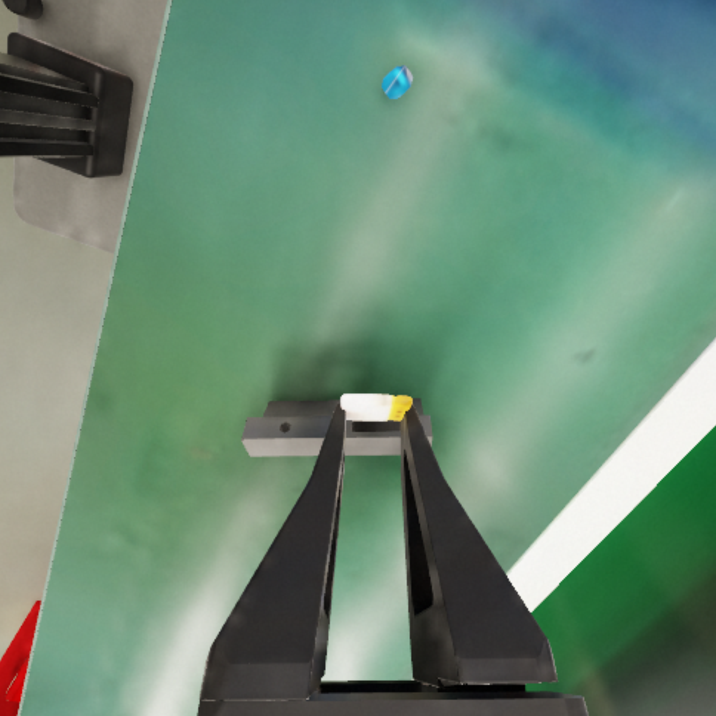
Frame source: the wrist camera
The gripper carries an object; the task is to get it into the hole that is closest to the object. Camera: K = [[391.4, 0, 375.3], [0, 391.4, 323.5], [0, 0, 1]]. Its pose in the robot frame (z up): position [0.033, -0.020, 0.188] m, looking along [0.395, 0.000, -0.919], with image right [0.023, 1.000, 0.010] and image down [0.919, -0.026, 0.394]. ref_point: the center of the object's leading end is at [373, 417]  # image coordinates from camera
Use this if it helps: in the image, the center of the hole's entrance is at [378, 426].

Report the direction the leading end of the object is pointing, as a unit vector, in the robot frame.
[0.80, -0.07, -0.60]
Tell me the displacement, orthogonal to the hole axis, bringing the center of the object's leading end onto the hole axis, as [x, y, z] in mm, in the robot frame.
[-5.4, 1.6, -13.3]
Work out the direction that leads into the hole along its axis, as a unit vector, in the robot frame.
[0.93, 0.00, -0.38]
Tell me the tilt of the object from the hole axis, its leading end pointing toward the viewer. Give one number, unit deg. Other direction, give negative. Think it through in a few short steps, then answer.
If it were straight, the object would be seen about 31° from end-on
It's seen about 17° from end-on
Its back end leans 31 - 17 = 14° toward the viewer, so its leading end points away from the viewer
Final answer: -14
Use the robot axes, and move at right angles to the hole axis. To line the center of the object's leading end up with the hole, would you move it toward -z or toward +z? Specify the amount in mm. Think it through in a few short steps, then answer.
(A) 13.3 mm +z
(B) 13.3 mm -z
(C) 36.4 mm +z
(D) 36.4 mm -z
Move to the right ≈ 1.7 mm, along [0.00, 1.00, -0.01]
Move away from the viewer ≈ 14.3 mm, along [-0.38, -0.01, -0.93]
z: 1.7 × -0.01 + 14.3 × -0.93 = -13.3 mm
Final answer: B
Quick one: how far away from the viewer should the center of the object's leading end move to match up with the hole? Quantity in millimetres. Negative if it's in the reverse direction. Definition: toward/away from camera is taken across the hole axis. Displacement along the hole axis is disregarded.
14.3
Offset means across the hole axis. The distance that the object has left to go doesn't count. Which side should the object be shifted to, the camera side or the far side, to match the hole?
The far side, 14.3 mm.
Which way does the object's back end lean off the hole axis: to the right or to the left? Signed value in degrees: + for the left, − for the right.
-4
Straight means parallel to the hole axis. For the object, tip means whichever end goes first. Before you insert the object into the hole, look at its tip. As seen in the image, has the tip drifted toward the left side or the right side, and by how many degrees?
The left side, 4 degrees
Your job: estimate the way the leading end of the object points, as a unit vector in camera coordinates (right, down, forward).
[-0.05, 0.49, 0.87]
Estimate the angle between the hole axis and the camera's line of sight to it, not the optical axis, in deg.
30
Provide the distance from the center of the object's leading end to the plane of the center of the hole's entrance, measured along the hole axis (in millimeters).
31.5
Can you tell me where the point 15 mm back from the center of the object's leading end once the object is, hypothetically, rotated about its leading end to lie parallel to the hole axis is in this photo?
[372, 394]
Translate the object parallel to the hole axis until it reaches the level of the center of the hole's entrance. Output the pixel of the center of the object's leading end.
[375, 456]
